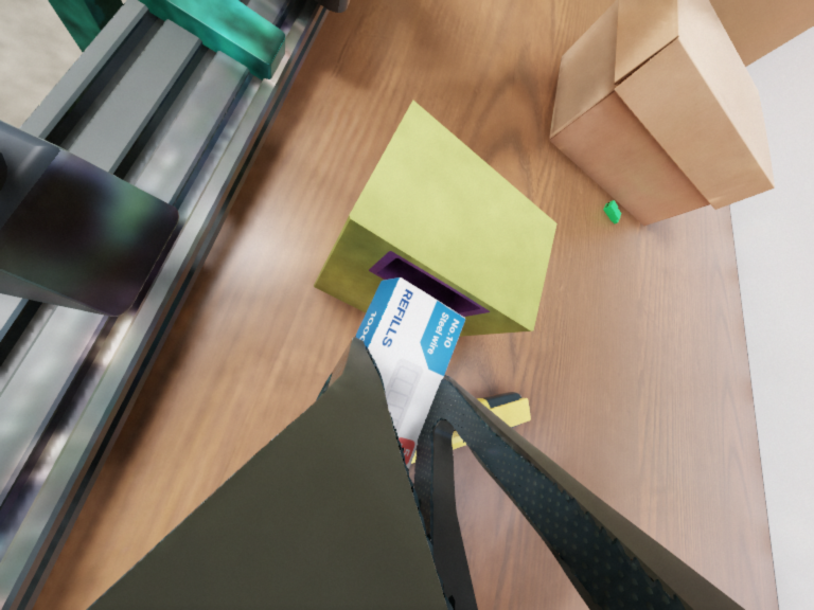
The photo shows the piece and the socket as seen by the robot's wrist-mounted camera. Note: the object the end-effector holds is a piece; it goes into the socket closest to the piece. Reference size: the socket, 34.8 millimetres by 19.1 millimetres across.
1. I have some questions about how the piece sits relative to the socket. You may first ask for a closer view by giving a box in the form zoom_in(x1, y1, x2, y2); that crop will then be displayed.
zoom_in(280, 140, 520, 380)
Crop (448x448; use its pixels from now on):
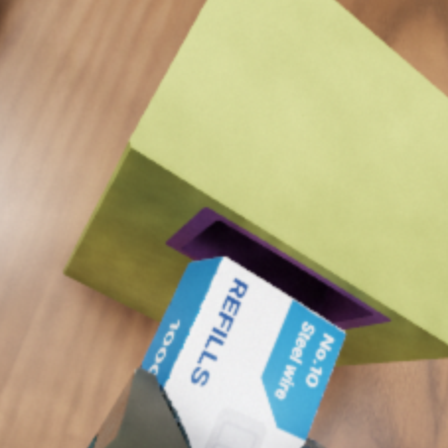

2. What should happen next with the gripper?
Tilt the piece's rear end 6° toward the camera, pivoting on its leading end. Twist it 8° counterclockwise, as seen from its rear end. Then slide it straight in.

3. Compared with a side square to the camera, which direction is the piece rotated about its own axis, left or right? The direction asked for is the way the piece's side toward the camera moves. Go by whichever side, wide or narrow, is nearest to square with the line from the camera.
right
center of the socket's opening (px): [275, 280]
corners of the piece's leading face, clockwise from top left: [188, 260], [225, 254], [349, 332], [302, 329]
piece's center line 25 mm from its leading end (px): [216, 422]
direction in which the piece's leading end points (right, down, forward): [0.39, -0.89, 0.22]
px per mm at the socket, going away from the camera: 2.1
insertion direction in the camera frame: [0.35, -0.88, 0.32]
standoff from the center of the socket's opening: 3.7 mm
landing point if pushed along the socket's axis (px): [275, 280]
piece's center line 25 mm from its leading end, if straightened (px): [221, 423]
